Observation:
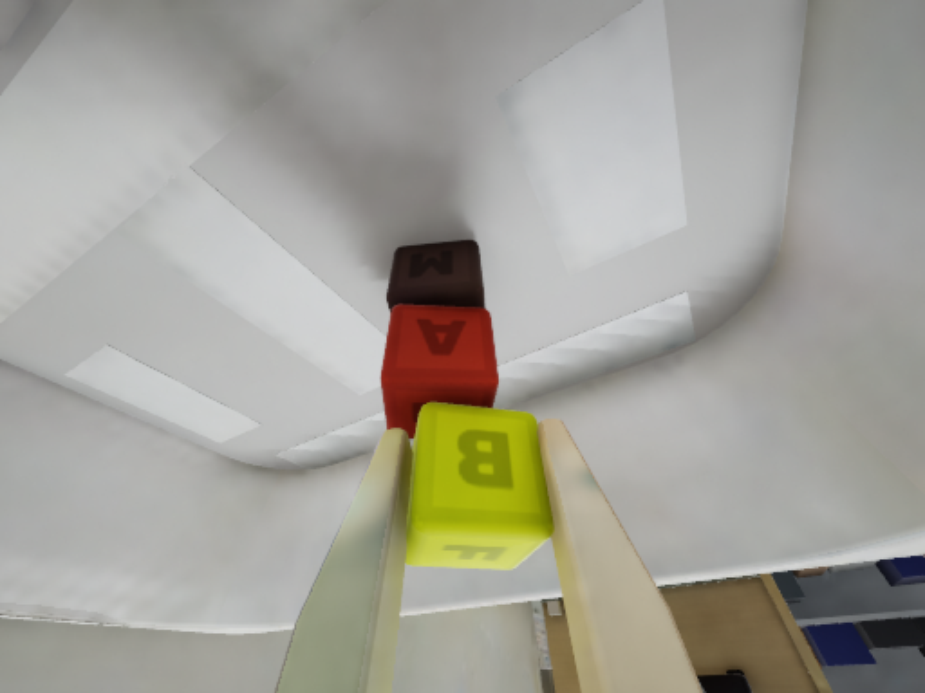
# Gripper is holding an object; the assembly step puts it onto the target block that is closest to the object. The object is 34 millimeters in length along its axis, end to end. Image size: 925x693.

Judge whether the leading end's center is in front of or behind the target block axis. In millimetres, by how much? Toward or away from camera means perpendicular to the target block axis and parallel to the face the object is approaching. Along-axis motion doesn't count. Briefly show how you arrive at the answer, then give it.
Leading end at (469, 433), target block at (438, 415)
Gap along the axis ≈ 2.7 mm
Pushed straight on, it lands at (468, 425)
Its miss has a component of 10.7 px away from the viewer
Scale that way ≈ 1.7 px/mm
Offset = 10.7 / 1.7 = 6.3 mm
So: 6.3 mm behind

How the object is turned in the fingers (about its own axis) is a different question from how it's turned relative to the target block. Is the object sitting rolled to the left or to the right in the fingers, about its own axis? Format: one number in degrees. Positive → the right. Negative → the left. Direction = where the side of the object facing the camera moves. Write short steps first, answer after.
Across its leading end, its midline runs from (417, 428) to (518, 438)
Square in the fingers, that would run from (417, 435) to (521, 430)
So it's rolled about 16° to the right
So: +16

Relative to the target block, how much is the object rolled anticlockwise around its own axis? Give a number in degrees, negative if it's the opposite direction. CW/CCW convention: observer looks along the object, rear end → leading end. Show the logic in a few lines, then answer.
Across its leading end, its midline runs from (417, 428) to (518, 438)
Matched to the target block, that would run from (417, 431) to (520, 435)
So it's rolled about 6° clockwise
So: -6

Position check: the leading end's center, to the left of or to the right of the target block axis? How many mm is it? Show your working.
Leading end at (469, 433), target block at (438, 415)
Gap along the axis ≈ 2.7 mm
Pushed straight on, it lands at (468, 425)
Its miss has a component of 30.1 px to the right
Scale that way ≈ 3.16 px/mm
Offset = 30.1 / 3.16 = 9.5 mm
So: 9.5 mm right

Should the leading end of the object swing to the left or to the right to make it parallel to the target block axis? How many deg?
1° left
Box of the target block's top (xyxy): [381, 382, 498, 442]
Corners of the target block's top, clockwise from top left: (381, 382), (498, 385), (483, 442), (389, 440)
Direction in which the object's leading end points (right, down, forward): [-0.01, -0.72, 0.70]
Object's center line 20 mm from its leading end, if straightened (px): (472, 497)
